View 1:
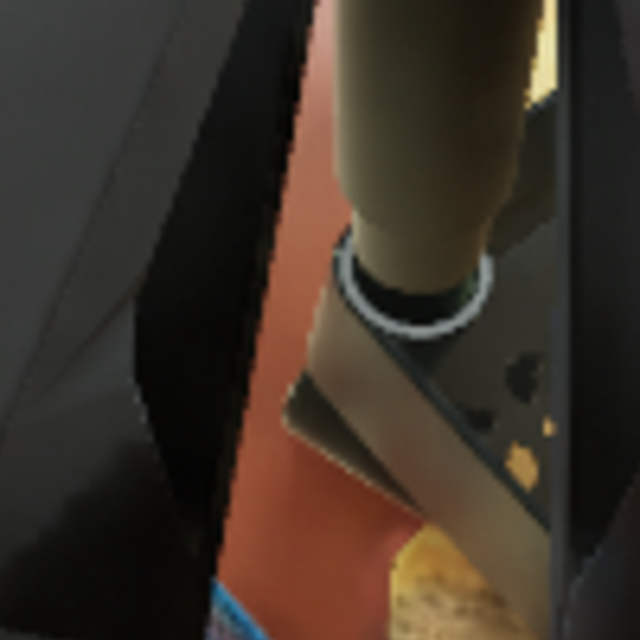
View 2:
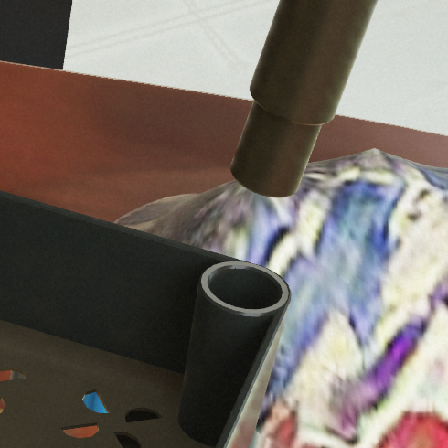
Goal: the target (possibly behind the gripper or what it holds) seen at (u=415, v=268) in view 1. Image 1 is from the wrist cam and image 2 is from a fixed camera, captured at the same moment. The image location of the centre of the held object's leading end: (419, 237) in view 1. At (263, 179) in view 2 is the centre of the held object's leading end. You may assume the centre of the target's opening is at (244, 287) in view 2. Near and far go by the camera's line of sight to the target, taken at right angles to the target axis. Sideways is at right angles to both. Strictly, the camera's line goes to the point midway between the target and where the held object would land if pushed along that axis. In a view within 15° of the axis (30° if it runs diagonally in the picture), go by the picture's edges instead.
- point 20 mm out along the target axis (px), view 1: (449, 203)
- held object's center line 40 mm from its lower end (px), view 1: (435, 45)
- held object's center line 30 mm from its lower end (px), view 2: (313, 41)
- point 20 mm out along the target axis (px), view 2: (262, 200)
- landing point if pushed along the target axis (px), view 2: (244, 270)
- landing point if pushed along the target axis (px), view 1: (386, 303)
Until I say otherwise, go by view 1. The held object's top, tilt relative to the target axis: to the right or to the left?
left
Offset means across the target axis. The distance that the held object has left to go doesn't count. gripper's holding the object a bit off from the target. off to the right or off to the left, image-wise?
to the left
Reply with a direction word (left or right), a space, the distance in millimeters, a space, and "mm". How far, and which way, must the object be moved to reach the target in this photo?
right 1 mm
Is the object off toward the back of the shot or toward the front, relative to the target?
Toward the front
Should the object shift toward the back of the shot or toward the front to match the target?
Toward the back
